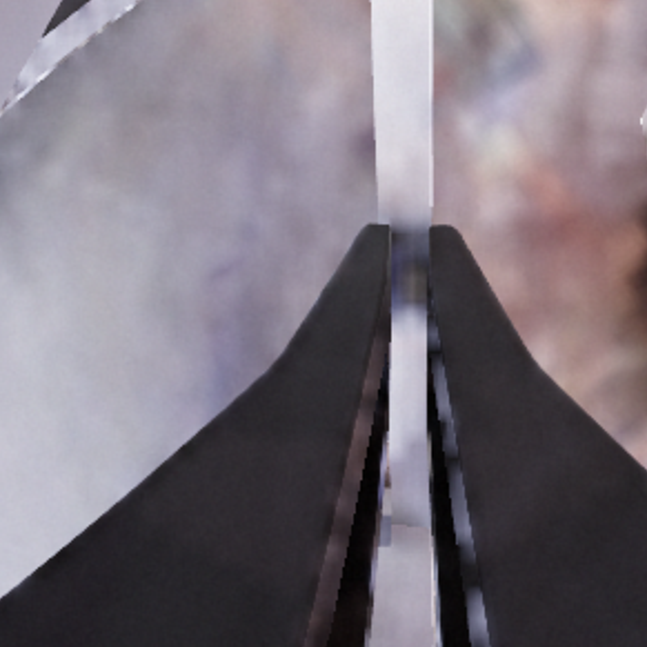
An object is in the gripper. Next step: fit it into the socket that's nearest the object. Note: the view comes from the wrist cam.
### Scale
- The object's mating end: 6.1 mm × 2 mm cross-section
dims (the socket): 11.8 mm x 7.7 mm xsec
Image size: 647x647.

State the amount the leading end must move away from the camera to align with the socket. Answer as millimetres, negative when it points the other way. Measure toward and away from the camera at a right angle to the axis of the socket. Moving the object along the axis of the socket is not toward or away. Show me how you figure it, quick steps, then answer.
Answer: Leading end at [412, 521], socket at [353, 529]
Gap along the axis ≈ 2.6 mm
Pushed straight in, it lands at [412, 532]
Its miss has a component of 3.5 px toward the camera
Scale that way ≈ 4.1 px/mm
Offset = 3.5 / 4.1 = 0.9 mm
So: 0.9

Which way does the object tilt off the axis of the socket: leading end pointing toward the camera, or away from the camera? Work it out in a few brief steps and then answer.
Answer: If it were straight, the object would be seen about 47° from end-on
It's seen about 34° from end-on
Its rear end leans 47 - 34 = 13° toward the camera, so its leading end points away from the camera
So: away

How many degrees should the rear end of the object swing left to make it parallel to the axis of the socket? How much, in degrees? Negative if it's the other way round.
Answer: -1

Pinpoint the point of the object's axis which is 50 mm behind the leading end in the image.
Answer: [414, 296]

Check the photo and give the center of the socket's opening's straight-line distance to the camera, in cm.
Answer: 15.9 cm

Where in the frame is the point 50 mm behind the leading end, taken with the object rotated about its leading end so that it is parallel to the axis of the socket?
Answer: [415, 246]
